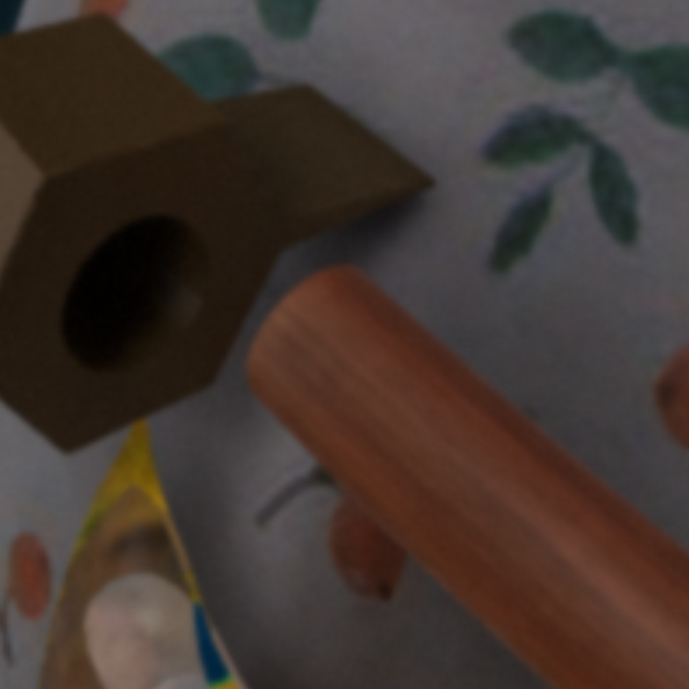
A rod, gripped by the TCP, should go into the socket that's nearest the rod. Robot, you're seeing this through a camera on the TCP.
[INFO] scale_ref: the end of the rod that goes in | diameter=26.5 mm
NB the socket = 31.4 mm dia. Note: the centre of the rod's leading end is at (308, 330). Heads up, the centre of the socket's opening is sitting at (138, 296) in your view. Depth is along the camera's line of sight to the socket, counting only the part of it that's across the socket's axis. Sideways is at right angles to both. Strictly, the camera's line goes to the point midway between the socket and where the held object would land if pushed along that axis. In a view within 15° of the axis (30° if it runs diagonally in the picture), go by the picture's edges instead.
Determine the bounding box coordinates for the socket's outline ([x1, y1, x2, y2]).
[62, 215, 209, 371]

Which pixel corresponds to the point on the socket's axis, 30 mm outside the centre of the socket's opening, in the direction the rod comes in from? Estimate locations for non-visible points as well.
(231, 396)

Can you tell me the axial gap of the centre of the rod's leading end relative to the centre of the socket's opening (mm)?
34.6

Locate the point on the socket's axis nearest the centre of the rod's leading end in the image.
(247, 413)

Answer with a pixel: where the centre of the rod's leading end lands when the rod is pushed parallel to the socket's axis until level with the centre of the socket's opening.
(193, 220)

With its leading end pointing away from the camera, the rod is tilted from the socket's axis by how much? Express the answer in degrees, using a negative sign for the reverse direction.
-7

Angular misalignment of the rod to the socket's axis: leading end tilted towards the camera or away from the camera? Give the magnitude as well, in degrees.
7° towards

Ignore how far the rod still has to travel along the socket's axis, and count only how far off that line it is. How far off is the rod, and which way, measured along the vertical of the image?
16.1 mm toward the top

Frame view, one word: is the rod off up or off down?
up

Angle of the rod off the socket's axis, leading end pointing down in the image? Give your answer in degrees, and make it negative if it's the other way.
-1
